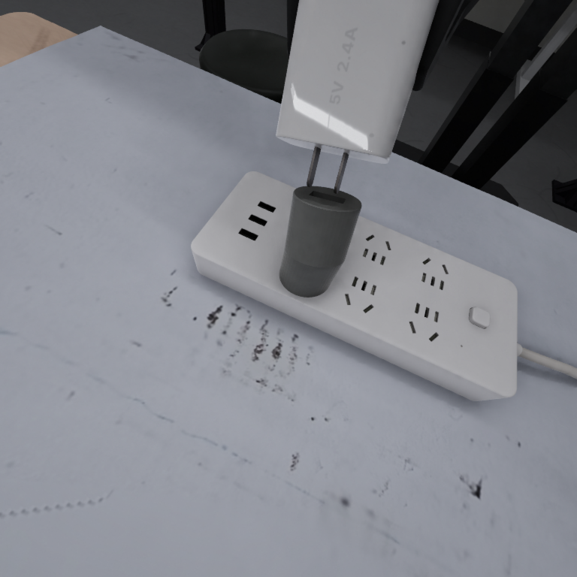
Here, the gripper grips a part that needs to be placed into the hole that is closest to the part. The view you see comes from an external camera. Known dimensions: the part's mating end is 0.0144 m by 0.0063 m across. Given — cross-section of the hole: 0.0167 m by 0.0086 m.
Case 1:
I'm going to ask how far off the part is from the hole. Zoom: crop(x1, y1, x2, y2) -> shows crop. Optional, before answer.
crop(190, 0, 410, 220)
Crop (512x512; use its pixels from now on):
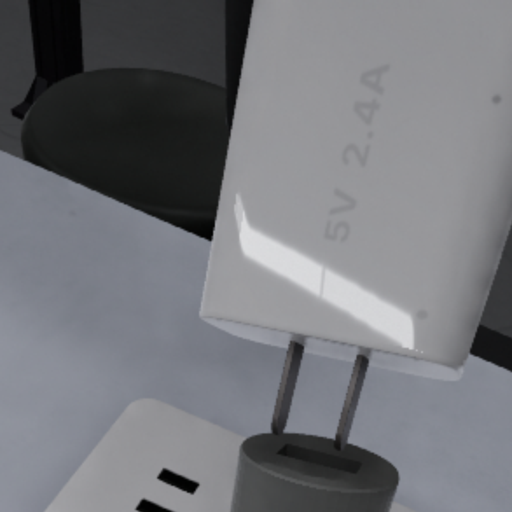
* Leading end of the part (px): [306, 442]
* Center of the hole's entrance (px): [320, 458]
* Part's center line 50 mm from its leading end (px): [384, 132]
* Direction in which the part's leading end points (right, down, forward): [-0.21, 0.90, 0.39]
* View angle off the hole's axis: 74°
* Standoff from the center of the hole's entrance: 3.3 mm
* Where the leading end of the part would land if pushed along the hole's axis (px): [303, 458]
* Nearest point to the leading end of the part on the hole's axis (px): [323, 442]
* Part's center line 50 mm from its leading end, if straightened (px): [378, 109]

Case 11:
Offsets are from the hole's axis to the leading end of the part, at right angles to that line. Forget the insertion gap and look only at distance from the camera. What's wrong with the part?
Too close to the camera.

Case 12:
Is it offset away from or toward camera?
Toward

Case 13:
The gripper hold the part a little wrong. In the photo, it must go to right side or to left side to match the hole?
Right side

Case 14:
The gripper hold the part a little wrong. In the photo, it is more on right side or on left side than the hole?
Left side

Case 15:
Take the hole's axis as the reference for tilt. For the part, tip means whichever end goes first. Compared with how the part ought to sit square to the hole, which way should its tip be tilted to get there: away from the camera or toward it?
Away from the camera

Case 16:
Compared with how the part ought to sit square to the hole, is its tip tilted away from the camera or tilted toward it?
Toward it

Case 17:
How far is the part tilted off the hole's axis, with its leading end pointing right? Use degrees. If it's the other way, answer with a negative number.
-2

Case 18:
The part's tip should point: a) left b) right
b

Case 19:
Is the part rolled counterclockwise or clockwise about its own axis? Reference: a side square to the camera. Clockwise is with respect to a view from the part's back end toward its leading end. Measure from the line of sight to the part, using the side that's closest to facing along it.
Clockwise
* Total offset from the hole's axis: 4.2 mm
